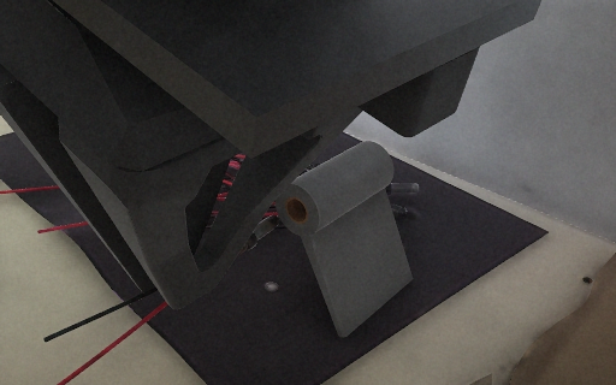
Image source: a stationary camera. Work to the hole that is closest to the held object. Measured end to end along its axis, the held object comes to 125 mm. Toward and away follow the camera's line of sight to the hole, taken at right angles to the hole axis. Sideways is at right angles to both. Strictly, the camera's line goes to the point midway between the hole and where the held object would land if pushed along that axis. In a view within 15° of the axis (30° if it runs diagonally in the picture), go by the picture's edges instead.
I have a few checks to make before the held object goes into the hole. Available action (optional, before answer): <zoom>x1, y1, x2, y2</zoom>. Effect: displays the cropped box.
<zoom>200, 170, 330, 300</zoom>
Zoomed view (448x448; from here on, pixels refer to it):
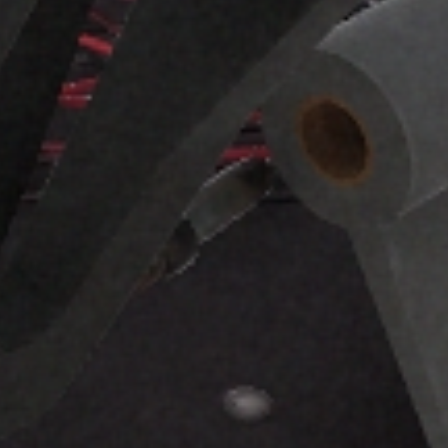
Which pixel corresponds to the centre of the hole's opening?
[334, 140]
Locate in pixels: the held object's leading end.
[264, 170]
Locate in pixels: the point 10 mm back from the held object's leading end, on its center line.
[186, 224]
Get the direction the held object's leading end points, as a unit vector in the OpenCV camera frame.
[0.63, -0.44, 0.64]
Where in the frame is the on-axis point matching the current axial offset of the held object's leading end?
[330, 142]
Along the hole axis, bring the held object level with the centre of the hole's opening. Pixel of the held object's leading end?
[267, 168]
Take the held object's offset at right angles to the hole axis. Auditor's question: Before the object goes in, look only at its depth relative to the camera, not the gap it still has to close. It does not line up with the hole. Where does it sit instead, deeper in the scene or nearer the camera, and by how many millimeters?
Deeper in the scene, 9.3 mm
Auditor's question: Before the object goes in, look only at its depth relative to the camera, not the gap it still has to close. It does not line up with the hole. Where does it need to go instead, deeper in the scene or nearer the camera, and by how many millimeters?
Nearer the camera, 9.3 mm
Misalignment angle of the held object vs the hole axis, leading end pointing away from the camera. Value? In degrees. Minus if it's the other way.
-4
